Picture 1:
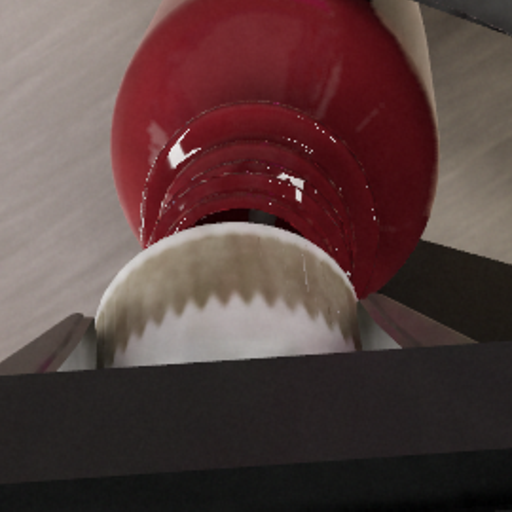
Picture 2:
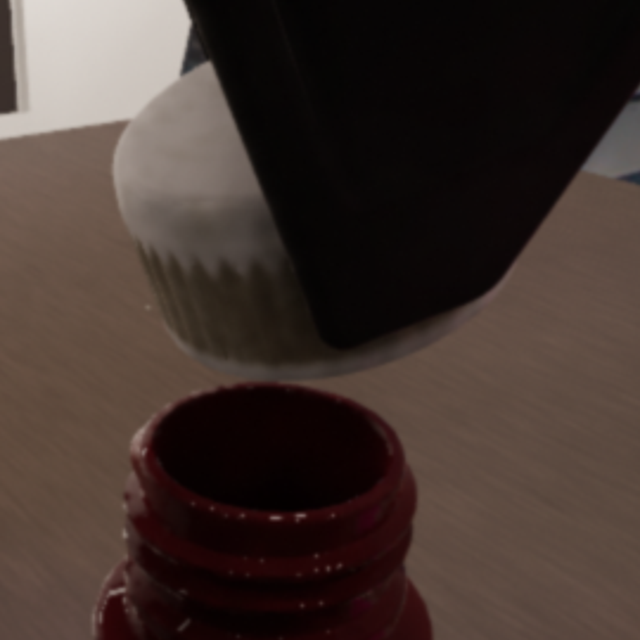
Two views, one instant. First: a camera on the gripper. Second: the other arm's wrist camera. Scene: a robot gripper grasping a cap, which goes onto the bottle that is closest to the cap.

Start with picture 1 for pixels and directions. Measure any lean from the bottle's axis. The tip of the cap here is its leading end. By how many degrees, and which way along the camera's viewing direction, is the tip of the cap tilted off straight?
17° toward the camera
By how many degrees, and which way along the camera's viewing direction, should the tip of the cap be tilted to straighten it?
17° away from the camera
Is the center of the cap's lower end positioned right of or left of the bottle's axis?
Left
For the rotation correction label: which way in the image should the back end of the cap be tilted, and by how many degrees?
Left, 13°
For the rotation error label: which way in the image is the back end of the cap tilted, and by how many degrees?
Right, 13°
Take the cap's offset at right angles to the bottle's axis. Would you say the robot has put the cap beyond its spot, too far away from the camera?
No
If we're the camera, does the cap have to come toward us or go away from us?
away from us
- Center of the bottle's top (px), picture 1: (244, 297)
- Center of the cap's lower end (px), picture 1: (227, 332)
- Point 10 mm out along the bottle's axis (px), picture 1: (236, 339)
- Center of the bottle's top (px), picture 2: (271, 442)
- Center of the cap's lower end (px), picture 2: (334, 262)
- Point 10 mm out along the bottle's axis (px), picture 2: (277, 343)
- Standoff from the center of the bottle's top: 17.3 mm
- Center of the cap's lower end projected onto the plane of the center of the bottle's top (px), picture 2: (319, 439)
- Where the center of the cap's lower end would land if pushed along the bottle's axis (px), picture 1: (242, 260)
